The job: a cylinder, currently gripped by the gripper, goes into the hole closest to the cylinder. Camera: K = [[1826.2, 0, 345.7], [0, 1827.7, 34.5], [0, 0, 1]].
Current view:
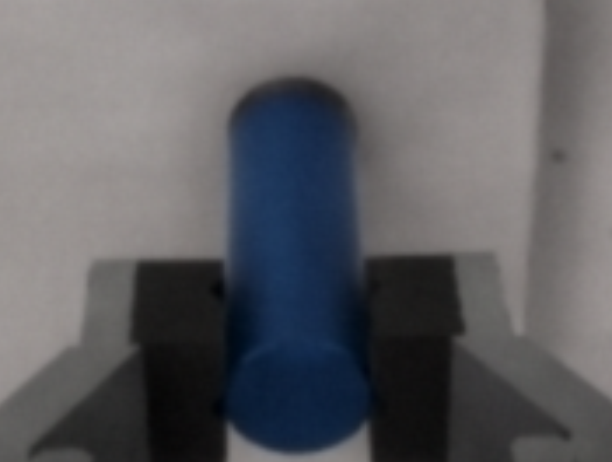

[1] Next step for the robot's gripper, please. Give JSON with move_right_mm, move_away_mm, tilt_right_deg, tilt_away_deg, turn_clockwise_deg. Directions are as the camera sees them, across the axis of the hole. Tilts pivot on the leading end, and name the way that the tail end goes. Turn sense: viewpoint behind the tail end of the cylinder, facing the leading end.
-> {"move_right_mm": 0.2, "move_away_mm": 0.1, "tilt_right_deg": 0, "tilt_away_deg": -1, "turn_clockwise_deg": 0}
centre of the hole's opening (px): (292, 133)
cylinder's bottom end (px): (291, 141)
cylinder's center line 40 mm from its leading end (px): (298, 343)
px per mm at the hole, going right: 7.7
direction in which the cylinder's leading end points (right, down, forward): [-0.05, -0.50, 0.86]
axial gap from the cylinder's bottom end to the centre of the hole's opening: 2.0 mm
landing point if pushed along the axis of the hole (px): (290, 132)
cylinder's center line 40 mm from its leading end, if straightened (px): (295, 338)
